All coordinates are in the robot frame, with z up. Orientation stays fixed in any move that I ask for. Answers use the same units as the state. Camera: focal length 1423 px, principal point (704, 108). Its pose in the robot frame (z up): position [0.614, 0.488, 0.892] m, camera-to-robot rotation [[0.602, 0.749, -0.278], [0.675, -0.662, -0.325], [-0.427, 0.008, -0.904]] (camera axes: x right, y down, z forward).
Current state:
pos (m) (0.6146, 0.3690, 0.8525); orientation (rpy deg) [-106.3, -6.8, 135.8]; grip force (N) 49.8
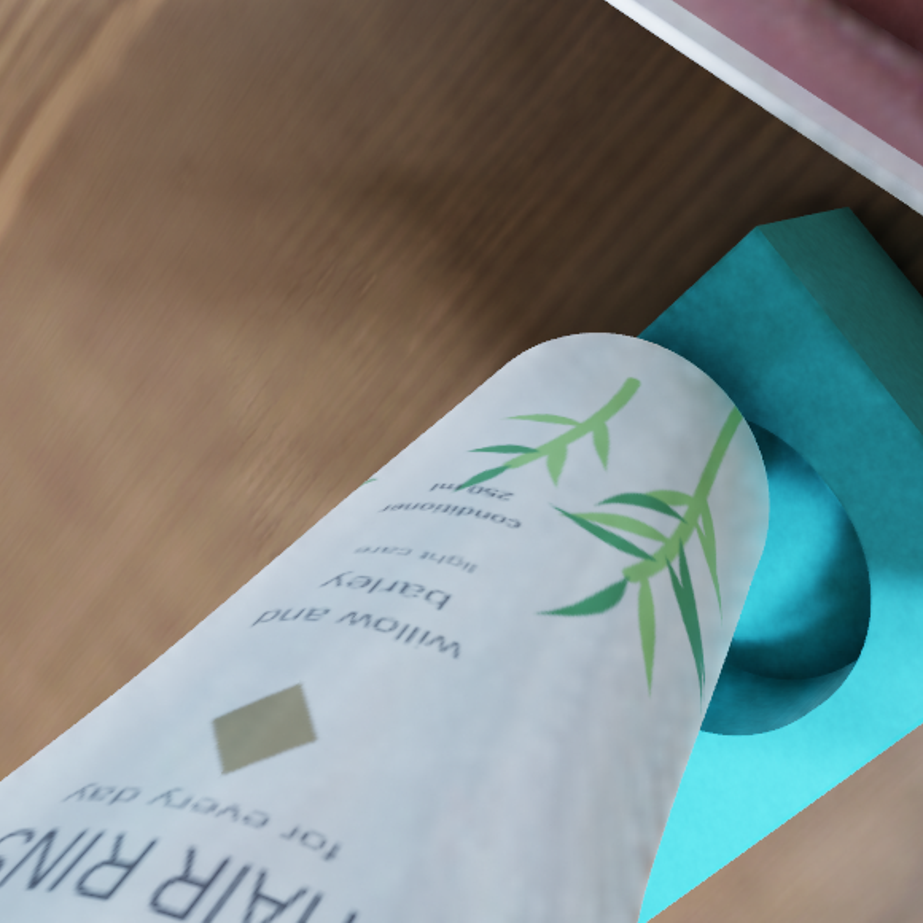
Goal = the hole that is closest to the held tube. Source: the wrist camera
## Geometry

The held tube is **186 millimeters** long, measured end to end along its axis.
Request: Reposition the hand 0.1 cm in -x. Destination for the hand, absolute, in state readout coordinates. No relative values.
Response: (0.6136, 0.3690, 0.8525)
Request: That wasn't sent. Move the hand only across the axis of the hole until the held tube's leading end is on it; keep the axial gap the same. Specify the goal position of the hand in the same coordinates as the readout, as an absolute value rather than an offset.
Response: (0.6329, 0.3679, 0.8525)
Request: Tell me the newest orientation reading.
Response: [-106.3, -6.8, 135.8]
